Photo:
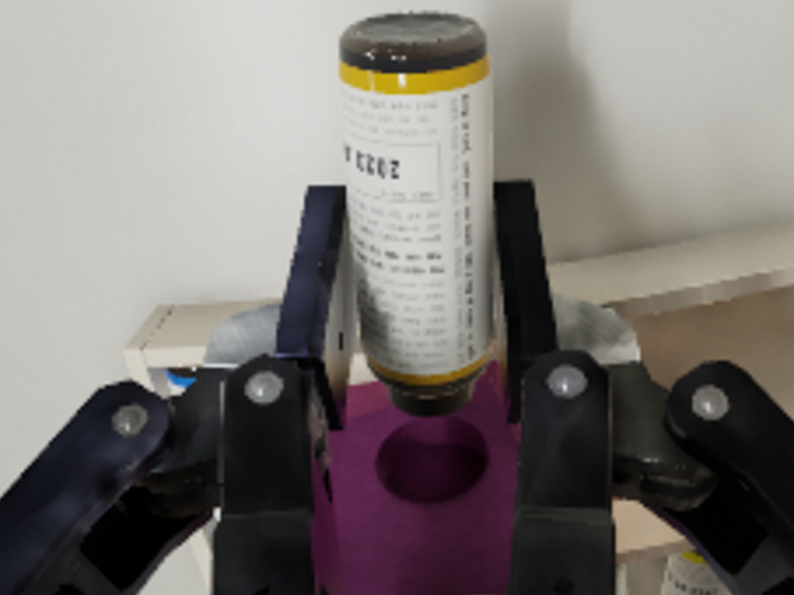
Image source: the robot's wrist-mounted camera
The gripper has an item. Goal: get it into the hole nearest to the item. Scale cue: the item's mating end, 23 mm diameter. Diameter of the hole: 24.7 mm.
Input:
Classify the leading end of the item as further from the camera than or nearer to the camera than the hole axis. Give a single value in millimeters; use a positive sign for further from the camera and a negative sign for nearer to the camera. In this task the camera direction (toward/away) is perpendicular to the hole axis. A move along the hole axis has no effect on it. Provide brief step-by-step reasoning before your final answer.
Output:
Leading end at [430, 389], hole at [431, 458]
Gap along the axis ≈ 28.3 mm
Pushed straight in, it lands at [453, 475]
Its miss has a component of 22.4 px nearer to the camera
Scale that way ≈ 3.59 px/mm
Offset = 22.4 / 3.59 = 6.2 mm
Answer: -6.2

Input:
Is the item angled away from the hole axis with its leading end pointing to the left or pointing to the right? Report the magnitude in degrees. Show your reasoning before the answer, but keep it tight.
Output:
Leading end at [430, 389]
50 mm back along its center line: [417, 146]
If it were straight, that would be at [375, 169]
The difference has a component of 48.0 px to the right
At about 6.39 px/mm, that's 48.0 / 6.39 = 7.5 mm
Its back end leans asin(7.5 / 50) = 9° that way, so its leading end points to the left
Answer: Left, 9°

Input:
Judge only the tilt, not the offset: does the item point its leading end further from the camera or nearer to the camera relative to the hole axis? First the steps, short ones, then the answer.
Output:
If it were straight, the item would be seen about 43° from end-on
It's seen about 50° from end-on
Its back end leans 50 - 43 = 7° further from the camera, so its leading end points nearer to the camera
Answer: Nearer

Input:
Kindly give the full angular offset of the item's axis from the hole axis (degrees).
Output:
11°
